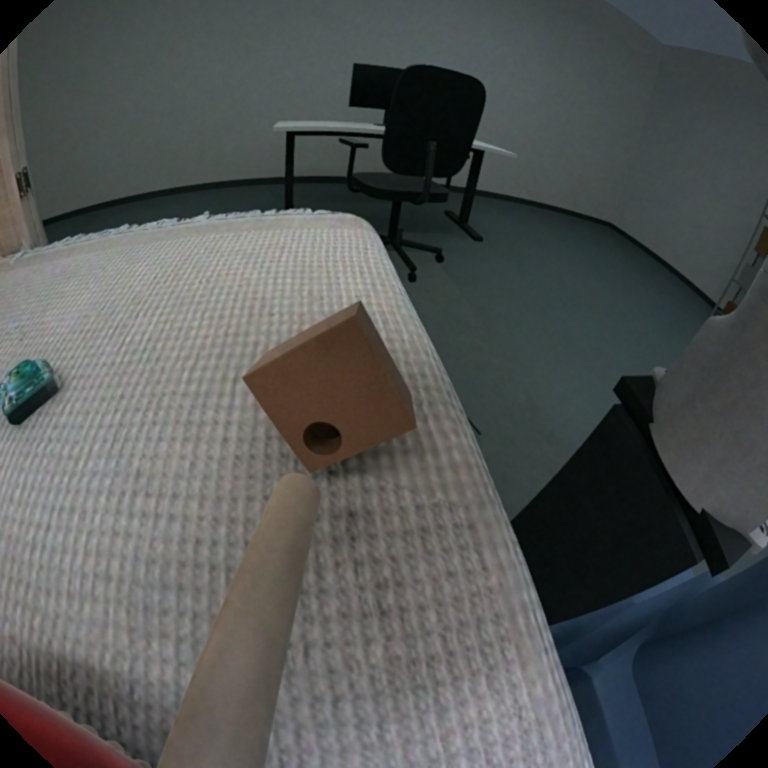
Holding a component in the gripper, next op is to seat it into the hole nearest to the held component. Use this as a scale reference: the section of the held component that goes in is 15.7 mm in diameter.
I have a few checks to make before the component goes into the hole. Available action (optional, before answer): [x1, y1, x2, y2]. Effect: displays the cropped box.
[150, 350, 420, 620]
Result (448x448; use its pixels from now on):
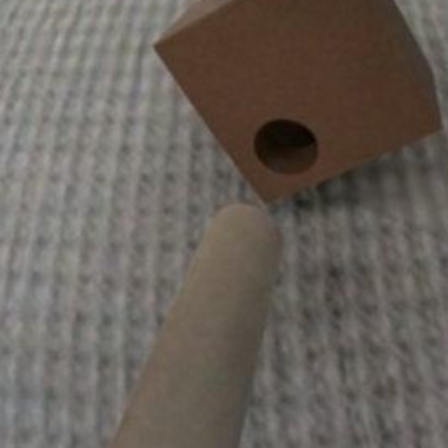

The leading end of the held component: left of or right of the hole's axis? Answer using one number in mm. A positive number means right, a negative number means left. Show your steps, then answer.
Leading end at (248, 231), hole at (285, 147)
Gap along the axis ≈ 34.6 mm
Pushed straight in, it lands at (275, 143)
Its miss has a component of 11.5 px left
Scale that way ≈ 3.93 px/mm
Offset = 11.5 / 3.93 = 2.9 mm
=> -2.9

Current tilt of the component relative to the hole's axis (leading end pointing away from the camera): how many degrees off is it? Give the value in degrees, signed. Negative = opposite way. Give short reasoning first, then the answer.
If it were straight, the component would be seen about 43° from end-on
It's seen about 34° from end-on
Its back end leans 43 - 34 = 9° closer to the camera, so its leading end points farther from the camera
=> 9

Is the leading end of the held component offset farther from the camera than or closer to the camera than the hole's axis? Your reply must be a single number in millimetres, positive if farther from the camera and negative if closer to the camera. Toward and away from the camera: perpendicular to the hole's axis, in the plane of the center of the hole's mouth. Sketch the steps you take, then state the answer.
Leading end at (248, 231), hole at (285, 147)
Gap along the axis ≈ 34.6 mm
Pushed straight in, it lands at (275, 143)
Its miss has a component of 1.0 px closer to the camera
Scale that way ≈ 3.27 px/mm
Offset = 1.0 / 3.27 = 0.3 mm
=> -0.3
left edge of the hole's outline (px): (254, 137)
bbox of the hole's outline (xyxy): [253, 119, 318, 175]
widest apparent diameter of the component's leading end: 73 px
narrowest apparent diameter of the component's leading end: 59 px
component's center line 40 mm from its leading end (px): (201, 369)
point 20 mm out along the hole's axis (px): (272, 194)
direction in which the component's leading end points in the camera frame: [-0.03, -0.25, 0.97]
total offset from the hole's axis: 2.9 mm
